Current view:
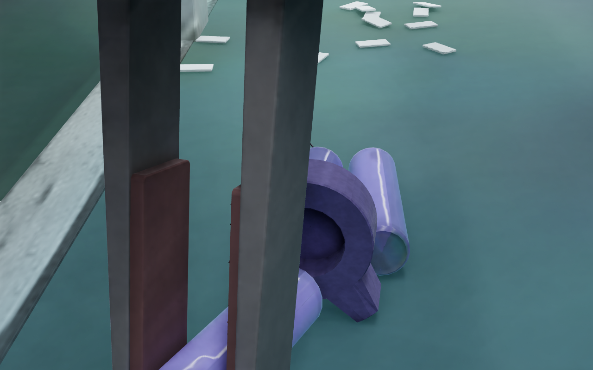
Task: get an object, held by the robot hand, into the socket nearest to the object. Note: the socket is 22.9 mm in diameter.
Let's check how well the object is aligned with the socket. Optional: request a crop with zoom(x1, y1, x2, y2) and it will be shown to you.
zoom(110, 90, 390, 370)
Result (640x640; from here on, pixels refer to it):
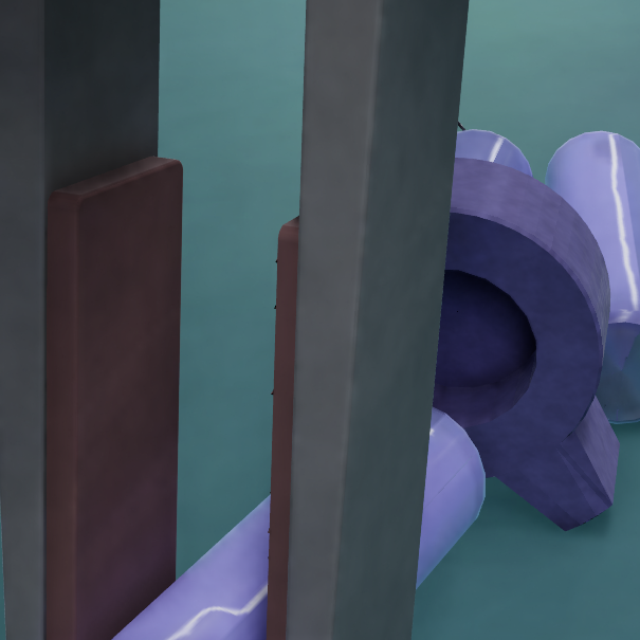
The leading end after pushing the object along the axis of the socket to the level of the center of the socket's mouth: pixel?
(447, 353)
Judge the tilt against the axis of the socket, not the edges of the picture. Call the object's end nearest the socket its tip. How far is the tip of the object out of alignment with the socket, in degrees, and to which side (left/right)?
15 degrees, right
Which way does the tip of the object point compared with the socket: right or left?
Right
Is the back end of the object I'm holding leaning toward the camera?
Yes.
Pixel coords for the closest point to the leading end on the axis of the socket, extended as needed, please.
(413, 465)
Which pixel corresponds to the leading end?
(415, 469)
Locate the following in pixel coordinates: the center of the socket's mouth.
(446, 350)
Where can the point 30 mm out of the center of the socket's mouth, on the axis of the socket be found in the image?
(410, 476)
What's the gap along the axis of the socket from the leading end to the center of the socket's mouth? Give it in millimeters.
27.7 mm
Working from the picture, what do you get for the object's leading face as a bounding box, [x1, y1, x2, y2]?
[343, 395, 488, 541]
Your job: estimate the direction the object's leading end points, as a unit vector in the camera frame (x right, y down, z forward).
[0.38, -0.29, 0.88]
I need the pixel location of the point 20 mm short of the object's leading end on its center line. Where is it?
(343, 543)
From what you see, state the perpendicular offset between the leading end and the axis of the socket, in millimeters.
0.5
